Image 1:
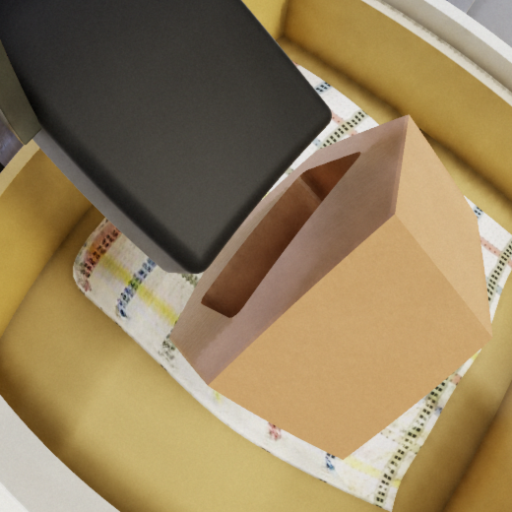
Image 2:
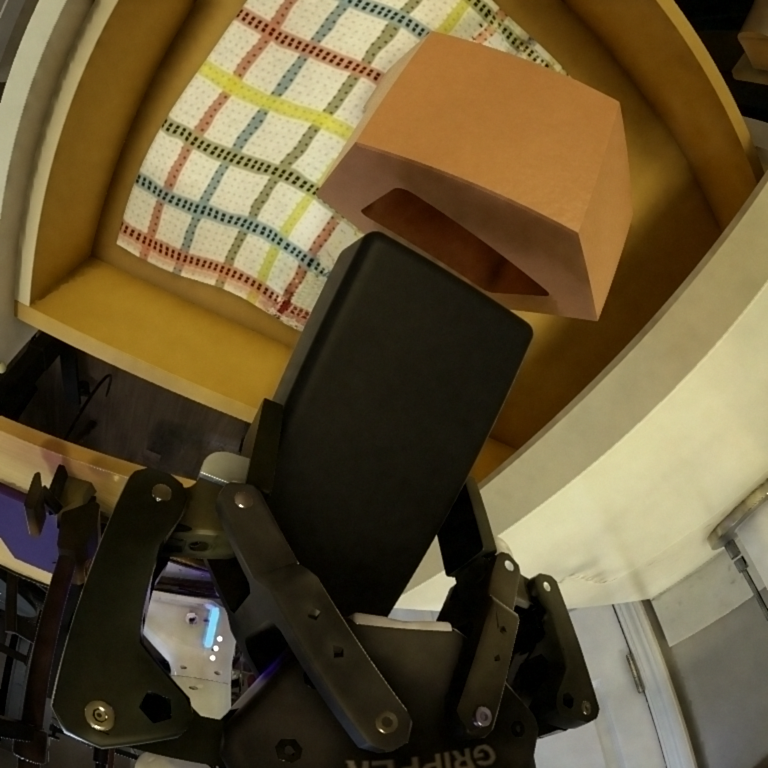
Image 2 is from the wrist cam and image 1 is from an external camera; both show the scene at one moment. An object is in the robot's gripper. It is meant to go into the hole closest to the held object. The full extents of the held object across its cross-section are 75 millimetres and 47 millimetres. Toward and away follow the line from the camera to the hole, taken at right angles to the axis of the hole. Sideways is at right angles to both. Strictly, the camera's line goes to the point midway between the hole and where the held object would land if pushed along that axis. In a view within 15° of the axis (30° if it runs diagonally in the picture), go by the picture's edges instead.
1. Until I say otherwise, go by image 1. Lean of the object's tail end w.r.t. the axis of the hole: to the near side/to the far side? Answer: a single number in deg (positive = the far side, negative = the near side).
-1
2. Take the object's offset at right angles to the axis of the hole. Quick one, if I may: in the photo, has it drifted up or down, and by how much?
Up, 1.6 mm
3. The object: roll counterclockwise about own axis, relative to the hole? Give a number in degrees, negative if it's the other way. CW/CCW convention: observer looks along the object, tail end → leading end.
3
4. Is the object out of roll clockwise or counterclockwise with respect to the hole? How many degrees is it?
counterclockwise, 3°
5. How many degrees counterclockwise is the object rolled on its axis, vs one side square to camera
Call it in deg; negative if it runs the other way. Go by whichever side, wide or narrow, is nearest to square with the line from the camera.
23
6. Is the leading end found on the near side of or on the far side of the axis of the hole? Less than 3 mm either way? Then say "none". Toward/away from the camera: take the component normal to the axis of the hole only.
none
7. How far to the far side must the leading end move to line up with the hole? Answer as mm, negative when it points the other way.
1.8
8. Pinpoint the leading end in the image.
[248, 196]
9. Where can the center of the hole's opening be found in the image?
[274, 228]
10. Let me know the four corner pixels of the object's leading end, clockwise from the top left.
[279, 147], [337, 118], [204, 277], [173, 275]
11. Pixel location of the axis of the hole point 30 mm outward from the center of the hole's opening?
[218, 171]
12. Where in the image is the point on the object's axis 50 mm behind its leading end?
[155, 96]
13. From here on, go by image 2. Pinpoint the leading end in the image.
[439, 282]
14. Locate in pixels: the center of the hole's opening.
[454, 249]
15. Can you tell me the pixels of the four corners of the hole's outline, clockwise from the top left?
[357, 212], [399, 184], [554, 296], [487, 292]
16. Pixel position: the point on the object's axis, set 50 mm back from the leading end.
[385, 397]
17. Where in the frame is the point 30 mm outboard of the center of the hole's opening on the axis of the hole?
[423, 314]
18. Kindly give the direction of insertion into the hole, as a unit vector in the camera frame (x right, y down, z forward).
[0.43, -0.90, -0.06]
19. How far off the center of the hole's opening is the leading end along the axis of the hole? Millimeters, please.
15.9 mm
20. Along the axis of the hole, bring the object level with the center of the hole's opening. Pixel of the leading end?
[455, 248]
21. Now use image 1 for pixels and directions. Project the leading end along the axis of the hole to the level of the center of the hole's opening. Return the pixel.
[278, 226]
